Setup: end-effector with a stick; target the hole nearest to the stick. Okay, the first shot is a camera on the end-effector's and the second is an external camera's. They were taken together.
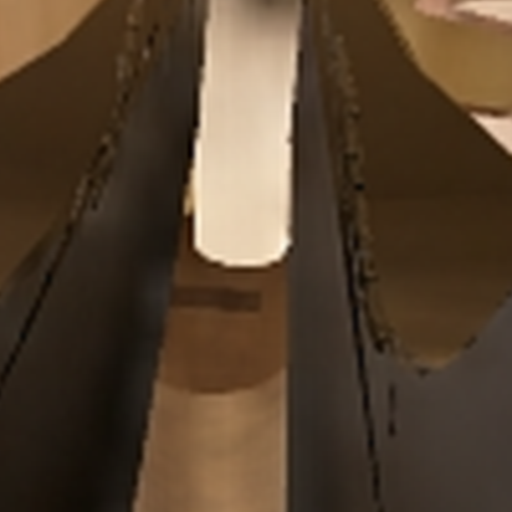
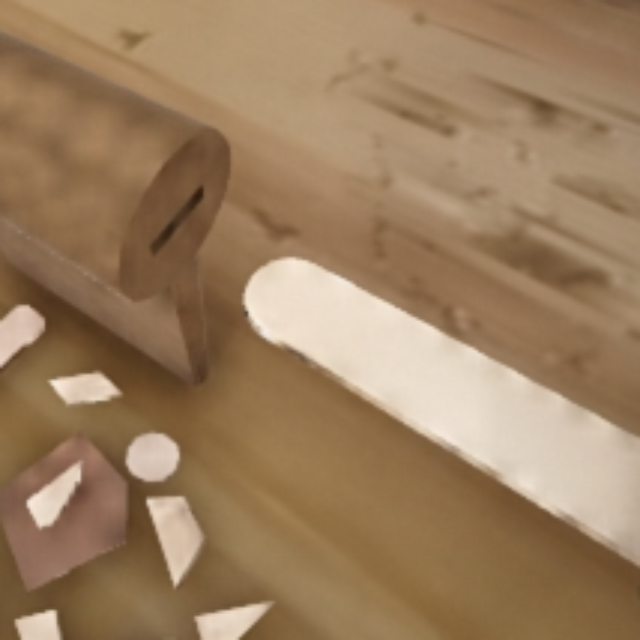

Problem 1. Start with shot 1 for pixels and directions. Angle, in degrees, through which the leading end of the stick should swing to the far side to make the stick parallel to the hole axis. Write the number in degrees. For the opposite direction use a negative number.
0.3
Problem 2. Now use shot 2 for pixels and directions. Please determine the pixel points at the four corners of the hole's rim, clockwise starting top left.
[202, 183], [203, 196], [152, 257], [149, 246]
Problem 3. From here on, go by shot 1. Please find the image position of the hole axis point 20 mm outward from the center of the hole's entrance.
[215, 203]
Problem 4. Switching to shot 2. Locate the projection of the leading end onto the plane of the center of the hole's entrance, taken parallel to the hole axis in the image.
[161, 228]
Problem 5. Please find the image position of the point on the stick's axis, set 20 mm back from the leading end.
[422, 377]
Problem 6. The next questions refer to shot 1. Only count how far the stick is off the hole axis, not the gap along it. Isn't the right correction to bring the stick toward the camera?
No
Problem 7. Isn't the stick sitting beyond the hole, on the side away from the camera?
No
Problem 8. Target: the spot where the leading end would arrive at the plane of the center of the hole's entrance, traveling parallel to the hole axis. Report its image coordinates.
[237, 317]
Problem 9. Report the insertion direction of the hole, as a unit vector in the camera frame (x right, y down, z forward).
[-0.04, 0.70, 0.71]
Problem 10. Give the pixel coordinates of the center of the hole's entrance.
[213, 298]
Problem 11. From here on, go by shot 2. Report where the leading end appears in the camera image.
[252, 279]
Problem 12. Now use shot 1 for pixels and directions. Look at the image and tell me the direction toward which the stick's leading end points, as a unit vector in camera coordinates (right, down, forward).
[-0.05, 0.70, 0.71]
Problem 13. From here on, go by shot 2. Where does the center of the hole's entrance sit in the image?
[177, 220]
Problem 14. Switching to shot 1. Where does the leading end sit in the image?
[239, 258]
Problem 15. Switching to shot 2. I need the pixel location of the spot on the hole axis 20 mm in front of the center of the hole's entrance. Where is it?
[322, 300]
